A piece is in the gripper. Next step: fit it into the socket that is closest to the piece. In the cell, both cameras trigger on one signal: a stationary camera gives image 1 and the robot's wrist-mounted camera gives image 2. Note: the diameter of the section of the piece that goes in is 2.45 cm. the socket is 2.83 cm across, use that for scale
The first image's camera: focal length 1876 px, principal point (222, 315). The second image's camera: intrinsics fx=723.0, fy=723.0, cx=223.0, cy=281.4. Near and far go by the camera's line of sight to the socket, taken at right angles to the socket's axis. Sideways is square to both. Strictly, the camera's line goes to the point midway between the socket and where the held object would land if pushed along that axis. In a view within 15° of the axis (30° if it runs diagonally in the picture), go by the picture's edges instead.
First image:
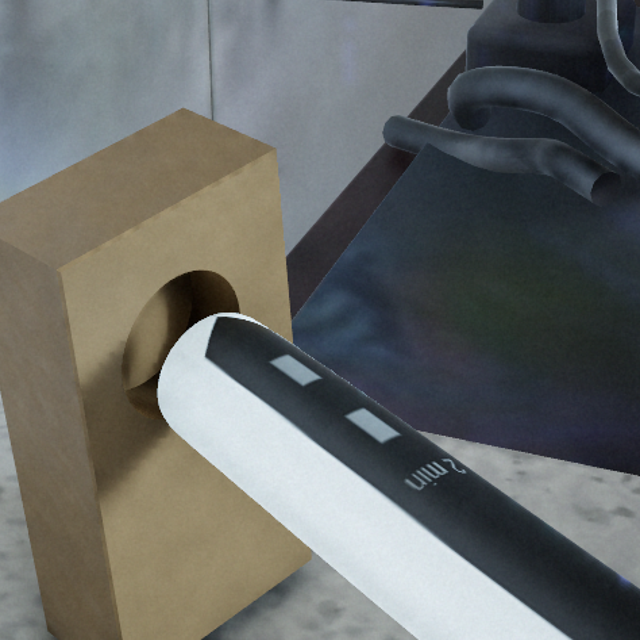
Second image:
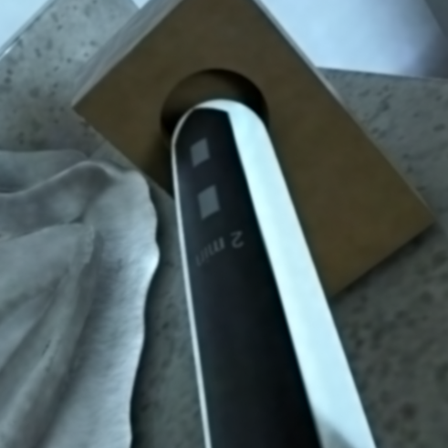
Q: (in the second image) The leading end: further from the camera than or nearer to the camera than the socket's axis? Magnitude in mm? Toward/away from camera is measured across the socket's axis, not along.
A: further, 2 mm
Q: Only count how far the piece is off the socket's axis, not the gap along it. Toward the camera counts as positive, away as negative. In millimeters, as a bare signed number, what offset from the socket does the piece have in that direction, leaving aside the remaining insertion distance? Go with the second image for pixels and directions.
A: -2
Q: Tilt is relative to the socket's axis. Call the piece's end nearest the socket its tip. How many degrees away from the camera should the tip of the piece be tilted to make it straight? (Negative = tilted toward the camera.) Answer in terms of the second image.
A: 5°
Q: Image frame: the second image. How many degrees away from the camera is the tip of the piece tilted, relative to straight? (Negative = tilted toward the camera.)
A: -5°
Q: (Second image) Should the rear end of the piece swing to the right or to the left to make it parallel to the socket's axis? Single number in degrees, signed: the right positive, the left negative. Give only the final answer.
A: 1
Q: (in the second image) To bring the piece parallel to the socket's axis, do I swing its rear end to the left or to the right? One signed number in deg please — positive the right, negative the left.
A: 1
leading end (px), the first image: (205, 369)
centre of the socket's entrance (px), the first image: (182, 345)
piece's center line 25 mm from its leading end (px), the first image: (301, 438)
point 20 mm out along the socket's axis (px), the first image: (261, 390)
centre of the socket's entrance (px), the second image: (215, 122)
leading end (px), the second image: (218, 139)
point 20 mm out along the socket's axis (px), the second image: (224, 157)
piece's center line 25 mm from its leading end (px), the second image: (231, 197)
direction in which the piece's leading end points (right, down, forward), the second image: [-0.11, -0.65, 0.75]
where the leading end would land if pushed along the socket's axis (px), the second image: (215, 128)
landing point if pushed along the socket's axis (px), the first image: (179, 354)
